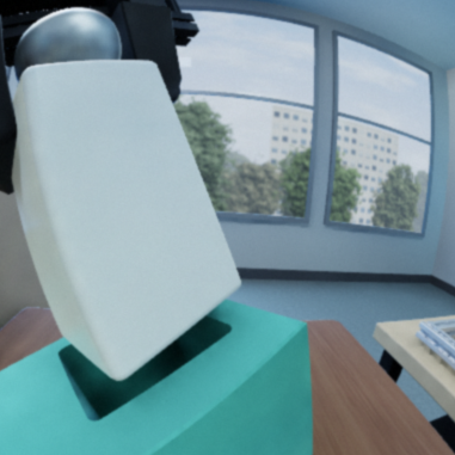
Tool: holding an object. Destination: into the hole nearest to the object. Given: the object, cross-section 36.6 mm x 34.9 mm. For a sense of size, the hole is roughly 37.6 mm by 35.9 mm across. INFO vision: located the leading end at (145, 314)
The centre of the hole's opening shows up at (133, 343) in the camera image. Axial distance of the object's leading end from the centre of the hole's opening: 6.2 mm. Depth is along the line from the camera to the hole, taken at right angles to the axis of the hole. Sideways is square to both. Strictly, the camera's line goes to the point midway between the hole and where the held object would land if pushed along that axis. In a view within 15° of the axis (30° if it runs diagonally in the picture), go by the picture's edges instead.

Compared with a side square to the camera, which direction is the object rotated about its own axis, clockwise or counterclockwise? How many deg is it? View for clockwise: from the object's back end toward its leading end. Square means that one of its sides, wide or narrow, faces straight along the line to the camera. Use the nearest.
Counterclockwise, 25 deg
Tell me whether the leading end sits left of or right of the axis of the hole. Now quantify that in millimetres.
Right, 5.6 mm
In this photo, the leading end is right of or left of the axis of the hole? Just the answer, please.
Right
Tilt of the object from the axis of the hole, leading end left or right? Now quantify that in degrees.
Right, 2 deg
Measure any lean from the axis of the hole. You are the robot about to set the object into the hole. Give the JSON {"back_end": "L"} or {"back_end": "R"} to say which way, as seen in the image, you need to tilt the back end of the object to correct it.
{"back_end": "R"}
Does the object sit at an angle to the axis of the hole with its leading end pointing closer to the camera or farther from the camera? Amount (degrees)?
Closer, 1 deg
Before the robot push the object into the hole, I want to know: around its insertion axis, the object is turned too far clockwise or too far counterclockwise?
Too far counterclockwise
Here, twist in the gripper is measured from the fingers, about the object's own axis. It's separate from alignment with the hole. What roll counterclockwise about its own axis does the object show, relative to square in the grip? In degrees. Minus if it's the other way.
9
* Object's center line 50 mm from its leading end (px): (75, 111)
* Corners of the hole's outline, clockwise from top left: (56, 351), (159, 296), (236, 327), (91, 424)
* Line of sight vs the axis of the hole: 60 deg
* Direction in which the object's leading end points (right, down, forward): [0.26, 0.91, 0.33]
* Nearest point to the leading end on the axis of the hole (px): (124, 323)
